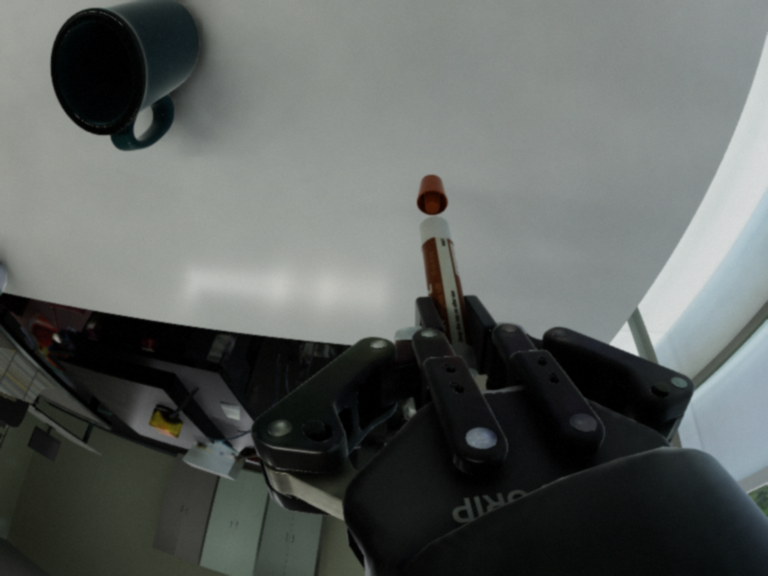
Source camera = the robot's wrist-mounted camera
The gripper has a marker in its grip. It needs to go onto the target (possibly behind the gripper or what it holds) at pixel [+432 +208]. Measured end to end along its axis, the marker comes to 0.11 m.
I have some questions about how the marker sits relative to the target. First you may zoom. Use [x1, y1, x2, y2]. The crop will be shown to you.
[380, 180, 480, 280]
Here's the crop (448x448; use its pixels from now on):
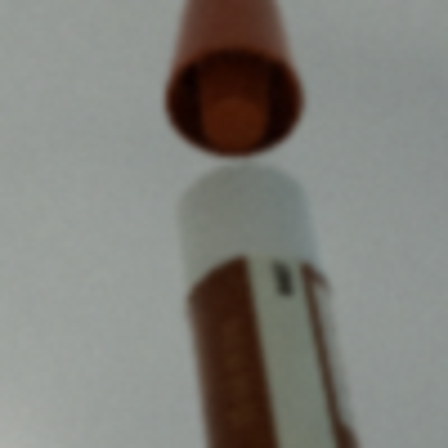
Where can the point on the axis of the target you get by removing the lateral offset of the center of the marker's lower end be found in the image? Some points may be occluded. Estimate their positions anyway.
[236, 202]
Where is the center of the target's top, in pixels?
[234, 125]
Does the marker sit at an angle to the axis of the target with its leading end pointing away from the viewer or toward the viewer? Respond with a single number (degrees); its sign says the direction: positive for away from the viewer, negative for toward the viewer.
-4.4
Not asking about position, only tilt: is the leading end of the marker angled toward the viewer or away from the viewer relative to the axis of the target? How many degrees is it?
4.4° toward
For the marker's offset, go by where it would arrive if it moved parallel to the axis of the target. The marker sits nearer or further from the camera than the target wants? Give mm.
Further, 1.6 mm.
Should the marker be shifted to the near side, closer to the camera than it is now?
Yes
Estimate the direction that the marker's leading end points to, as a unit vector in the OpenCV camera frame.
[-0.02, -0.78, 0.63]
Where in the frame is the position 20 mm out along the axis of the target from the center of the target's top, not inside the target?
[237, 216]
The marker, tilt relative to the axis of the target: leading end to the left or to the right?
left
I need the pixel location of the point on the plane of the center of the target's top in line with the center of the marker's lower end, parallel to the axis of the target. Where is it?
[239, 135]
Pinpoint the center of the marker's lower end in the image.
[242, 212]
